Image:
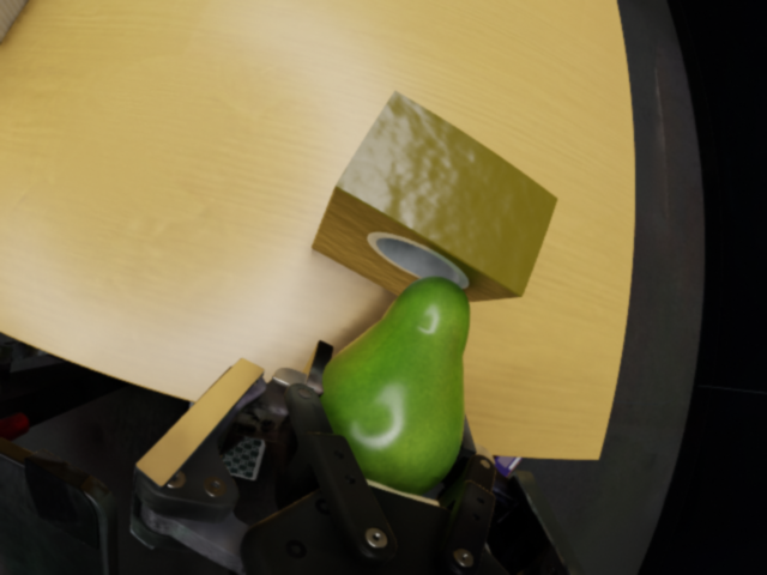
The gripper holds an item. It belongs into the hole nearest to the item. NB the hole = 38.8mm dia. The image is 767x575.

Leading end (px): [447, 281]
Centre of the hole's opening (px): [417, 262]
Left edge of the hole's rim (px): [375, 242]
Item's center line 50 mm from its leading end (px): [398, 388]
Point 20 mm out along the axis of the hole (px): [396, 304]
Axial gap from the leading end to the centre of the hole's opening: 0 mm
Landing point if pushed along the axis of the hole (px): [447, 280]
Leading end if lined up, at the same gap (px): [416, 263]
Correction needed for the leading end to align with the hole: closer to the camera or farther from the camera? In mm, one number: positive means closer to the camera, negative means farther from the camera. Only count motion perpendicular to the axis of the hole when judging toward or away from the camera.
5
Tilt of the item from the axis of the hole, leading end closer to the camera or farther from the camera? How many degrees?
Farther, 1 deg
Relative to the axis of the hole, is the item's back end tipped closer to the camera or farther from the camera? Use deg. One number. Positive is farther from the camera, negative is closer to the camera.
-1
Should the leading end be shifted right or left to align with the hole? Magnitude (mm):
Left, 15 mm
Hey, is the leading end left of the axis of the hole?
No
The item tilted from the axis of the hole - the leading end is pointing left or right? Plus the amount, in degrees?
Left, 1 deg
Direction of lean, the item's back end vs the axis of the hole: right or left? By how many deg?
Right, 1 deg
